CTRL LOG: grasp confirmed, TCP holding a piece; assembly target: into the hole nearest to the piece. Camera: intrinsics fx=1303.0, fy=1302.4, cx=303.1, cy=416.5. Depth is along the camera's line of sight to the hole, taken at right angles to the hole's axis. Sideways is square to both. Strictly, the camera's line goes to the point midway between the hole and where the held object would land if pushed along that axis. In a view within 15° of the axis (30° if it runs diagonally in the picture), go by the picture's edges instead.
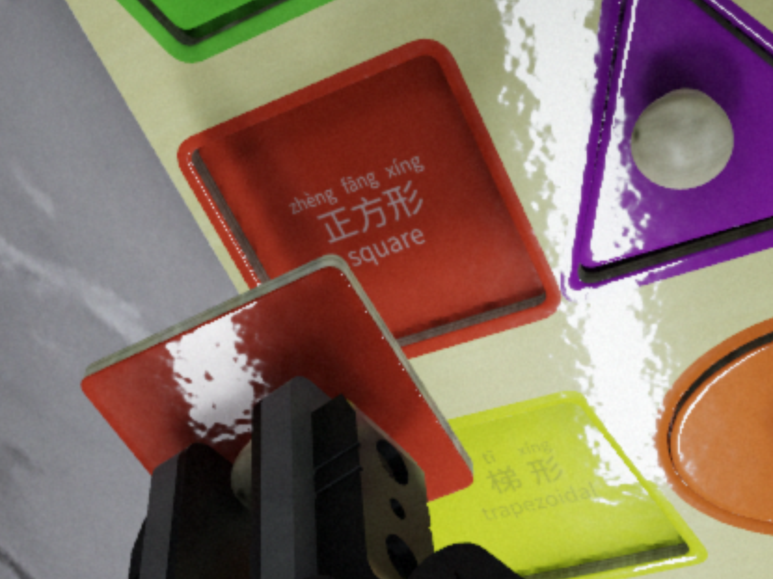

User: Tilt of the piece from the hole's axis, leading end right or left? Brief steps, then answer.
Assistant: Leading end at [281, 419]
10 mm back along its center line: [275, 464]
If it were straight, that would be at [260, 461]
The difference has a component of 14.6 px right
At about 7.34 px/mm, that's 14.6 / 7.34 = 2.0 mm
Its back end leans asin(2.0 / 10) = 12° that way, so its leading end points left
Final answer: left

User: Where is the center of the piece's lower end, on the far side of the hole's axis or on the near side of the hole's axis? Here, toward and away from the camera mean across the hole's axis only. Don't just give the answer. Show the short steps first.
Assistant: Leading end at [281, 419], hole at [366, 227]
Gap along the axis ≈ 36.6 mm
Pushed straight in, it lands at [345, 290]
Its miss has a component of 65.0 px to the far side
Scale that way ≈ 5.29 px/mm
Offset = 65.0 / 5.29 = 12.3 mm
Final answer: far side

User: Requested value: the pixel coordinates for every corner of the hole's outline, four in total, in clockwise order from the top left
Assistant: [183, 153], [433, 48], [551, 303], [311, 375]

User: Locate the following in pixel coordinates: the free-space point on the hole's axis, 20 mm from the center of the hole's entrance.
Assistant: [334, 291]

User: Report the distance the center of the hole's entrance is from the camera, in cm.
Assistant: 20.8 cm

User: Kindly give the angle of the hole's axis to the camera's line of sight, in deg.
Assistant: 31°

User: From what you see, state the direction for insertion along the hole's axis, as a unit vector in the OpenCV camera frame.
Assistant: [0.27, -0.58, 0.77]
